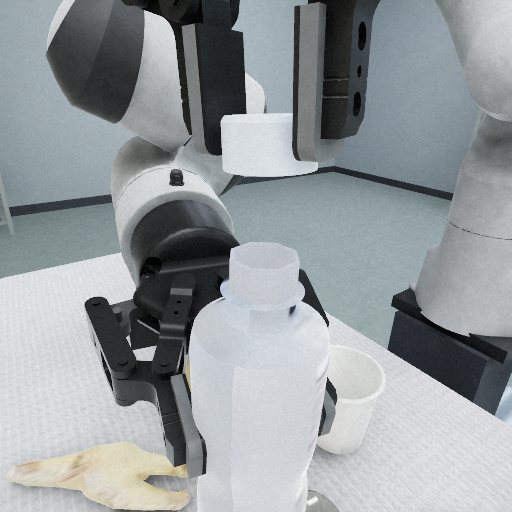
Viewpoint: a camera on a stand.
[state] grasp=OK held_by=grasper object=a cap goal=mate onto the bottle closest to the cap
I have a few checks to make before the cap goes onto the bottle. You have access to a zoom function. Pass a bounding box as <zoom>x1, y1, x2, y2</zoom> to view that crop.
<zoom>160, 100, 380, 320</zoom>
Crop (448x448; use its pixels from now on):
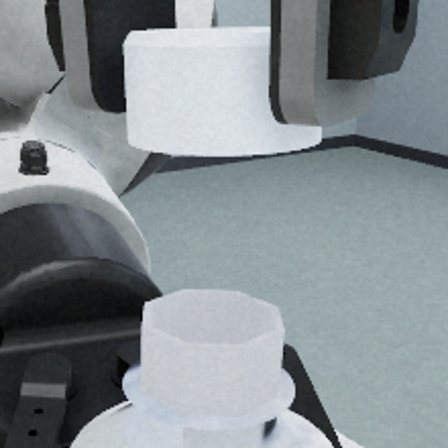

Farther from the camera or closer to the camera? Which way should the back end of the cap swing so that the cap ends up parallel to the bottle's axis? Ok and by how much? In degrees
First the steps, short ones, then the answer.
If it were straight, the cap would be seen about 79° from end-on
It's seen about 81° from end-on
Its back end leans 81 - 79 = 2° farther from the camera, so its lower end points closer to the camera
So: closer, 2°

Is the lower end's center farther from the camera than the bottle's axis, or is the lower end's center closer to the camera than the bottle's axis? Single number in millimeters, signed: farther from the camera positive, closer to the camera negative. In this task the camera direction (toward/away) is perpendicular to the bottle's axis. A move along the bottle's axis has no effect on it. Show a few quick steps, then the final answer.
Lower end at (224, 139), bottle at (212, 315)
Gap along the axis ≈ 30.1 mm
Pushed straight on, it lands at (216, 308)
Its miss has a component of 7.6 px farther from the camera
Scale that way ≈ 2.26 px/mm
Offset = 7.6 / 2.26 = 3.4 mm
So: +3.4

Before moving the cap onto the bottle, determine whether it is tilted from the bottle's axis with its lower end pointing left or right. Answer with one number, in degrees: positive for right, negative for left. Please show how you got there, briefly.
Lower end at (224, 139)
10 mm back along its center line: (224, 74)
If it were straight, that would be at (227, 75)
The difference has a component of 3.4 px left
At about 6.33 px/mm, that's 3.4 / 6.33 = 0.5 mm
Its back end leans asin(0.5 / 10) = 3° that way, so its lower end points right
So: +3

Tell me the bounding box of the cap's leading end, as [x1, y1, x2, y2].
[128, 125, 321, 156]

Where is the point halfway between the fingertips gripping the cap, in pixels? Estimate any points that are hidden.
(217, 67)

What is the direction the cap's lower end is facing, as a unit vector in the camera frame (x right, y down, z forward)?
[0.02, 0.93, 0.38]

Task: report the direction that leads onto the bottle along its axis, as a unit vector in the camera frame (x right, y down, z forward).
[-0.03, 0.91, 0.41]

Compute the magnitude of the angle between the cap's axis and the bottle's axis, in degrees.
4°
